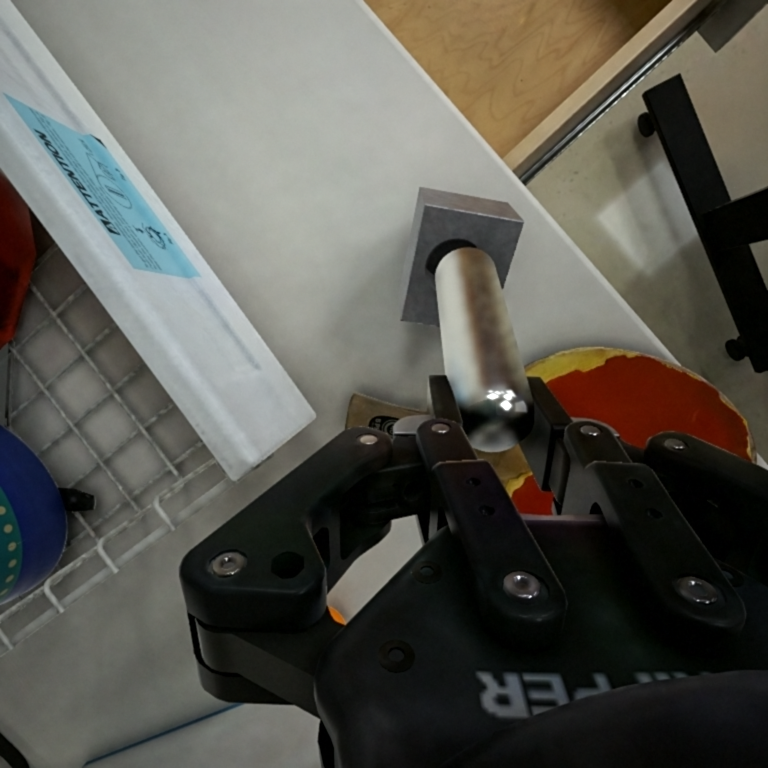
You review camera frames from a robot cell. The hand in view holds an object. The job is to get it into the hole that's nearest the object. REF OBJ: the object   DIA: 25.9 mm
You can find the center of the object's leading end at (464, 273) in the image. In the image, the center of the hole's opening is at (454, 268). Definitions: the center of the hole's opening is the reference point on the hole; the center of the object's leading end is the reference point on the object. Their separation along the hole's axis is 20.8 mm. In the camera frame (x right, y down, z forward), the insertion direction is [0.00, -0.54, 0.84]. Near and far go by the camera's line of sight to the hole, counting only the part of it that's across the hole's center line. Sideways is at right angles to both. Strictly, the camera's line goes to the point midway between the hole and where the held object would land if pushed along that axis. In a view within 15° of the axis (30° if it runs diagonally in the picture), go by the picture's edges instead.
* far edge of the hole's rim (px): (463, 294)
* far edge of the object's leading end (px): (473, 296)
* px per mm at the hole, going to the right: 2.2
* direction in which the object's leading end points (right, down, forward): [0.02, -0.68, 0.73]
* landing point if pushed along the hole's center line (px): (458, 257)
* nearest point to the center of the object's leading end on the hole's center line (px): (460, 284)
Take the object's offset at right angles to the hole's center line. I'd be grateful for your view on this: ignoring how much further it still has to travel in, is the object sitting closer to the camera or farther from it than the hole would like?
closer
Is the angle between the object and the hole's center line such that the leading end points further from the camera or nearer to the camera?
nearer
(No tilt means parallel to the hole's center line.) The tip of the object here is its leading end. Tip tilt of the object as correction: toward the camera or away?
As correction, the tip should be tilted 9° away from the camera.
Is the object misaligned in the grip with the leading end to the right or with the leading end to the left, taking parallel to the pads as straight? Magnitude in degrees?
0 deg
